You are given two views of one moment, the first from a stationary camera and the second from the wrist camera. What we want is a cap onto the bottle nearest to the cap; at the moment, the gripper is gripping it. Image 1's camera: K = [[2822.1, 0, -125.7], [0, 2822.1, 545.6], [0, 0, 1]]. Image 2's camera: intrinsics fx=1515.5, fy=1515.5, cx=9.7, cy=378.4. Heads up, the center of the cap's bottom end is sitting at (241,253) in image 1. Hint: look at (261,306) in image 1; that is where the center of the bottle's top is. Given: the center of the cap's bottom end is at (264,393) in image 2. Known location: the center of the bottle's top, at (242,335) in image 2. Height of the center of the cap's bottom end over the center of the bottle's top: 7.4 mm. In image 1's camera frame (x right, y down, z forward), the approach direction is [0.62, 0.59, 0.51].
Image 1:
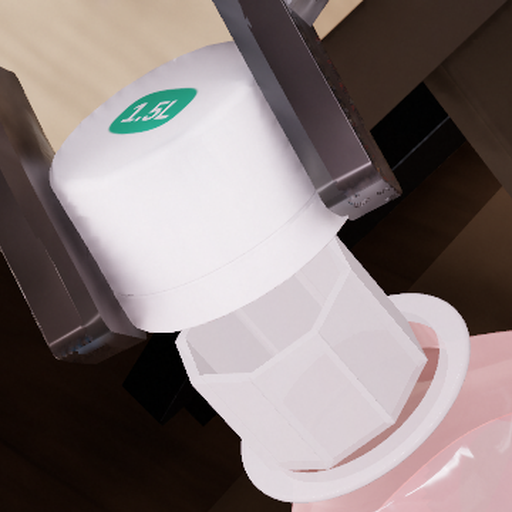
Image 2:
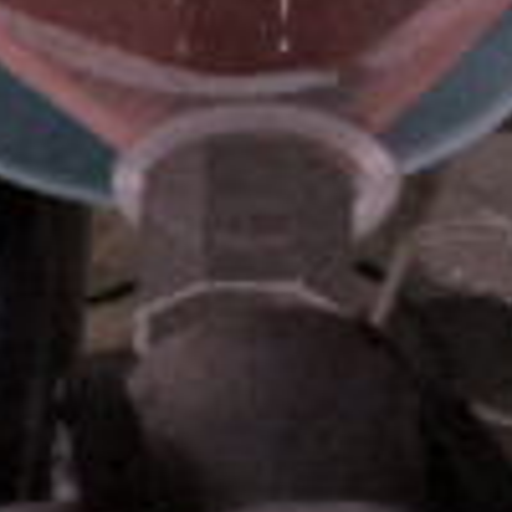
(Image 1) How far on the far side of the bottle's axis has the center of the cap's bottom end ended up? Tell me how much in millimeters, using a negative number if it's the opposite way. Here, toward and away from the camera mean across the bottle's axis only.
0.3

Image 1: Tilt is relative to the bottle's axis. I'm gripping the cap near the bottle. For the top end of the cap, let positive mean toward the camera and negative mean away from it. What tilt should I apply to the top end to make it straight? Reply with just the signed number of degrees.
9

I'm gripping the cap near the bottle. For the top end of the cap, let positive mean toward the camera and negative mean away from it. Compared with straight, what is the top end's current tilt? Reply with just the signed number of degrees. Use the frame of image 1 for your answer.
-9

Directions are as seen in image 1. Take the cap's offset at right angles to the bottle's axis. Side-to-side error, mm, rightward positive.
2.4 mm

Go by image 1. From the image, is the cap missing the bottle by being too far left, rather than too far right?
No

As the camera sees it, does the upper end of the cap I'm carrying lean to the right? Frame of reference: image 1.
Yes

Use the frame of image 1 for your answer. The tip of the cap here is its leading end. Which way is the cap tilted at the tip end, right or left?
Left
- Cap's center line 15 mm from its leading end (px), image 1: (179,155)
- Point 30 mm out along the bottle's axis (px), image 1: (119,145)
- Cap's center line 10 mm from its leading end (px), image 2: (276,471)
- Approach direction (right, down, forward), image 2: [0.07, -0.90, 0.43]
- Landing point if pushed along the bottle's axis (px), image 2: (264,333)
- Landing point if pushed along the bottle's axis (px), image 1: (275,292)
